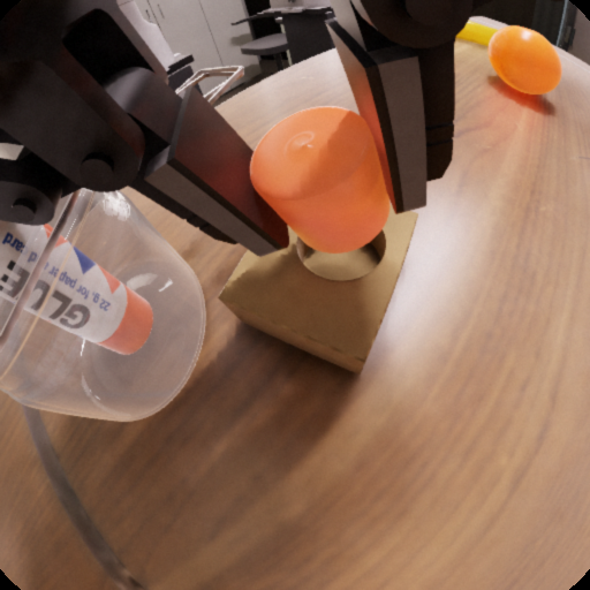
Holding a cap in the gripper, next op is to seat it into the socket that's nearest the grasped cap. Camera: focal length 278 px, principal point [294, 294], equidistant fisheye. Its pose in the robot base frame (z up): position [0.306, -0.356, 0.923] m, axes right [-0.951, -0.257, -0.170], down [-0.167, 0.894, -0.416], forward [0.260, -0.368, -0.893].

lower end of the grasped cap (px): [339, 207]
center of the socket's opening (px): [341, 240]
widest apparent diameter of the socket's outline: 89 px
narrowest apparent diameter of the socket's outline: 73 px
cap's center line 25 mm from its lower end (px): [304, 145]
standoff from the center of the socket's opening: 15 mm
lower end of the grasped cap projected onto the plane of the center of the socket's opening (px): [341, 239]
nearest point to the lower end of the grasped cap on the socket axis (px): [339, 208]
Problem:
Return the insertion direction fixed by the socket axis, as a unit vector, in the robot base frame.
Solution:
[0.00, 0.00, -1.00]
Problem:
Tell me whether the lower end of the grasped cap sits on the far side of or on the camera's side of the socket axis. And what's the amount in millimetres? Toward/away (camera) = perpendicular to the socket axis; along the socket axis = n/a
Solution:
0 mm
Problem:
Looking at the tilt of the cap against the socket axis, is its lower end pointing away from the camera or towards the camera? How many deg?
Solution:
away, 10°
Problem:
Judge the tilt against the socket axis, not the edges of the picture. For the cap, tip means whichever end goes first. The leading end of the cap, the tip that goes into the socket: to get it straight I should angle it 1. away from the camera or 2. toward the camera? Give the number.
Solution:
2
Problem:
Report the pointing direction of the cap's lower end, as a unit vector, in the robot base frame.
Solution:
[-0.19, -0.22, -0.96]
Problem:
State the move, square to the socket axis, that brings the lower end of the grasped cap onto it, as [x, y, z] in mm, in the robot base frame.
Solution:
[0.1, 0.3, 0.0]
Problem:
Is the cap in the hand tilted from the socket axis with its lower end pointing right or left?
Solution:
right
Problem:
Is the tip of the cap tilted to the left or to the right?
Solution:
The tip is tilted to the right.
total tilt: 17°
